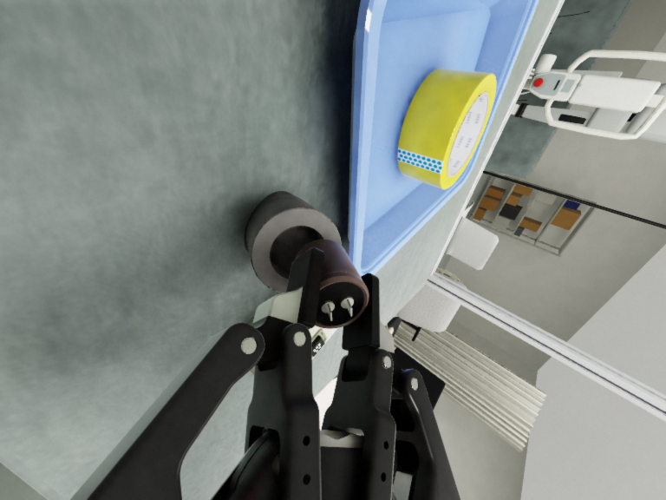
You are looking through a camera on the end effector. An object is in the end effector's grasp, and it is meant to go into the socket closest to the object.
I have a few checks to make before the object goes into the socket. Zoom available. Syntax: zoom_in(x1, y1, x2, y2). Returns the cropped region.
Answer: zoom_in(240, 180, 390, 330)
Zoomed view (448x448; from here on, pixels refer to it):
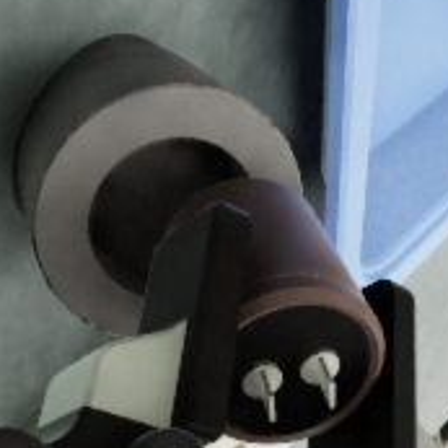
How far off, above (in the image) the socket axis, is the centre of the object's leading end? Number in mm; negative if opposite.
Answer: -6.3
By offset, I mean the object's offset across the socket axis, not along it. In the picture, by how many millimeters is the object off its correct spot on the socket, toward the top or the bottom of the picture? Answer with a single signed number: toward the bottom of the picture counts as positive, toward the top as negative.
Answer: +6.3 mm
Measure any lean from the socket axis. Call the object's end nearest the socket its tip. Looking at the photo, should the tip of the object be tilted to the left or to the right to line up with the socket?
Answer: To the left.
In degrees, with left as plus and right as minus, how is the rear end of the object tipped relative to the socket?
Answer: +7°
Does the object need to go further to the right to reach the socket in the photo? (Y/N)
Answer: N
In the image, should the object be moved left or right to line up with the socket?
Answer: Left
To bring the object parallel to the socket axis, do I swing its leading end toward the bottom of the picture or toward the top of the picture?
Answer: down
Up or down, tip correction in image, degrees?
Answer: Down 8°
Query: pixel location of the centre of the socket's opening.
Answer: (176, 221)
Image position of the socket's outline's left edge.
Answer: (88, 234)
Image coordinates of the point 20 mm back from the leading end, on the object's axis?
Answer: (263, 305)
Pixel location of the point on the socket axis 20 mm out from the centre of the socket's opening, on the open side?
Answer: (204, 263)
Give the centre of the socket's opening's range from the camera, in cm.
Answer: 15.3 cm
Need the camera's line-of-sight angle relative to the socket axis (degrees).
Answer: 27°
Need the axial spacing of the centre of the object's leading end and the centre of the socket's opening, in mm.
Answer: 3.5 mm
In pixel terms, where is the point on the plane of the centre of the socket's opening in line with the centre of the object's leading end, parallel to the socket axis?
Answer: (234, 240)
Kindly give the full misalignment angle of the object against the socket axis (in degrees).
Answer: 10°
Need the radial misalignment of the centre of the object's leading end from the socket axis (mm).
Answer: 13.7 mm
